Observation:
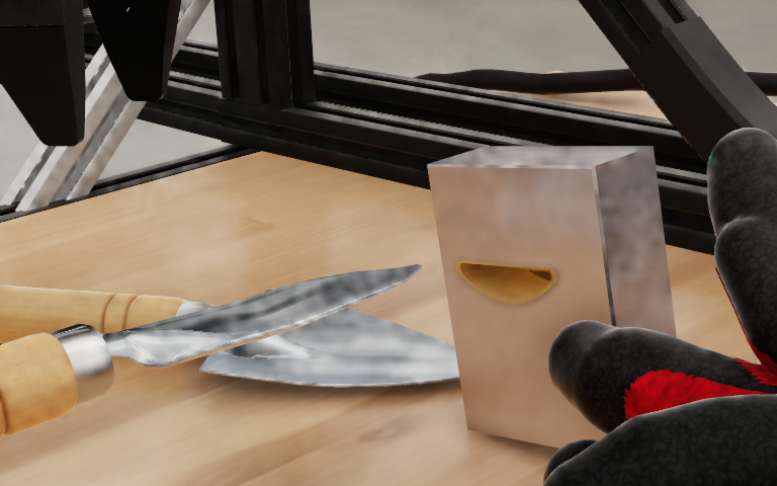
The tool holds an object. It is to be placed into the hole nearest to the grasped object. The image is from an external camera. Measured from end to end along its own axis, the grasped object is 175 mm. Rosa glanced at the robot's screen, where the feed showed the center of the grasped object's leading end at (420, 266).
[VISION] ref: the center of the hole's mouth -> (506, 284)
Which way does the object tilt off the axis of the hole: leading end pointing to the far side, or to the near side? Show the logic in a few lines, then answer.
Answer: If it were straight, the object would be seen about 49° from end-on
It's seen about 58° from end-on
Its back end leans 58 - 49 = 9° to the far side, so its leading end points to the near side
So: Near side
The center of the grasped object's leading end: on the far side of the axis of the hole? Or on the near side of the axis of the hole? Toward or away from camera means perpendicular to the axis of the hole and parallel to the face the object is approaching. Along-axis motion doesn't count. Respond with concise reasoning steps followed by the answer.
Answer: Leading end at (420, 266), hole at (506, 284)
Gap along the axis ≈ 17.9 mm
Pushed straight in, it lands at (476, 245)
Its miss has a component of 14.2 px to the far side
Scale that way ≈ 3.0 px/mm
Offset = 14.2 / 3.0 = 4.7 mm
So: Far side
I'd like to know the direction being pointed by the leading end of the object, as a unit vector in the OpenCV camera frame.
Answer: [0.81, -0.28, 0.52]
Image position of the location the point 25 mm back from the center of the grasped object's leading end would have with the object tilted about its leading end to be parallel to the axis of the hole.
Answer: (336, 296)
